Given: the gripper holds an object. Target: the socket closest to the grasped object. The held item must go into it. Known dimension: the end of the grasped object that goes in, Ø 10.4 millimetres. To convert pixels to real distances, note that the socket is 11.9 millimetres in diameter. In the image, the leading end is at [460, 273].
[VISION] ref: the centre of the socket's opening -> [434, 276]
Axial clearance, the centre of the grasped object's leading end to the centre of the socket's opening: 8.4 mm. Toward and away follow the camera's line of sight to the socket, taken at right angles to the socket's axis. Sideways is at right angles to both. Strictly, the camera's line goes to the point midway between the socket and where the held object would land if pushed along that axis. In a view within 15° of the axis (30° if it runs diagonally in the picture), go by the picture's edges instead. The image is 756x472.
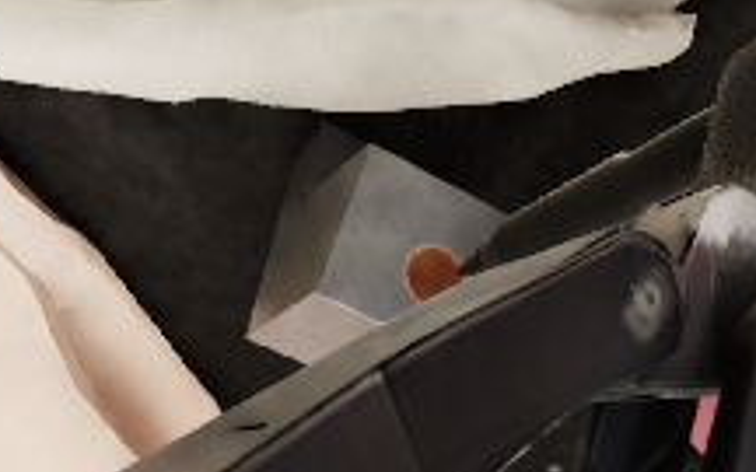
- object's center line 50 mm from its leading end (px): [638, 182]
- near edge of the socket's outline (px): [411, 289]
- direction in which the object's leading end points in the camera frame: [-0.63, 0.36, 0.68]
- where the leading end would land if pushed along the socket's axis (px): [440, 284]
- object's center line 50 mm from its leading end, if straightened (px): [611, 189]
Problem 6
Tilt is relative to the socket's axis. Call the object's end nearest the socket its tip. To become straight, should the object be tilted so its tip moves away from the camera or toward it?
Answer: It should be tilted so its tip moves away from the camera.
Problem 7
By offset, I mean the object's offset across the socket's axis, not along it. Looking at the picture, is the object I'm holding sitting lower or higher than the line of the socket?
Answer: lower
